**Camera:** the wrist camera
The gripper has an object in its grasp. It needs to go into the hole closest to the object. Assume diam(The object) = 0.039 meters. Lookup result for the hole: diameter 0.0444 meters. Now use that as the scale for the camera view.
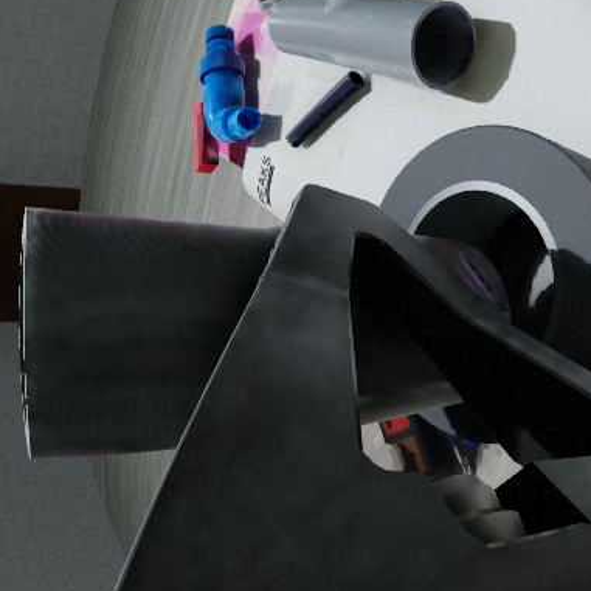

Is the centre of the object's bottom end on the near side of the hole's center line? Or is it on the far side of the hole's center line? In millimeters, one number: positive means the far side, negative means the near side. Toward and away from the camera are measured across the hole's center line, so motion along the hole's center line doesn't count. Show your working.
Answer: Leading end at (443, 321), hole at (470, 285)
Gap along the axis ≈ 2.5 mm
Pushed straight in, it lands at (450, 320)
Its miss has a component of 22.6 px to the far side
Scale that way ≈ 3.37 px/mm
Offset = 22.6 / 3.37 = 6.7 mm
=> 6.7
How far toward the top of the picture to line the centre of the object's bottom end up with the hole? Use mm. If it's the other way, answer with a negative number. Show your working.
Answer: Leading end at (443, 321), hole at (470, 285)
Gap along the axis ≈ 2.5 mm
Pushed straight in, it lands at (450, 320)
Its miss has a component of 33.5 px toward the bottom of the picture
Scale that way ≈ 4.24 px/mm
Offset = 33.5 / 4.24 = 7.9 mm
=> 7.9
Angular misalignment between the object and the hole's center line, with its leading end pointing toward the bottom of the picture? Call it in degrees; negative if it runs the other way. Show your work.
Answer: Leading end at (443, 321)
50 mm back along its center line: (252, 331)
If it were straight, that would be at (255, 341)
The difference has a component of 10.5 px toward the top of the picture
At about 5.84 px/mm, that's 10.5 / 5.84 = 1.8 mm
Its back end leans asin(1.8 / 50) = 2° that way, so its leading end points toward the bottom of the picture
=> 2
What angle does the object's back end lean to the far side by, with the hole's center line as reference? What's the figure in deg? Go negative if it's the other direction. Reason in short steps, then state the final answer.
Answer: If it were straight, the object would be seen about 39° from end-on
It's seen about 40° from end-on
Its back end leans 40 - 39 = 1° to the far side, so its leading end points to the near side
=> 1
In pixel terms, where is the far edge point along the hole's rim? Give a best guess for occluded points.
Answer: (401, 293)
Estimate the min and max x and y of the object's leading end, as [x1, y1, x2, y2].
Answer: [388, 239, 511, 402]
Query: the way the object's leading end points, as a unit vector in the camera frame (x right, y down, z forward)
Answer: [0.76, 0.06, 0.65]
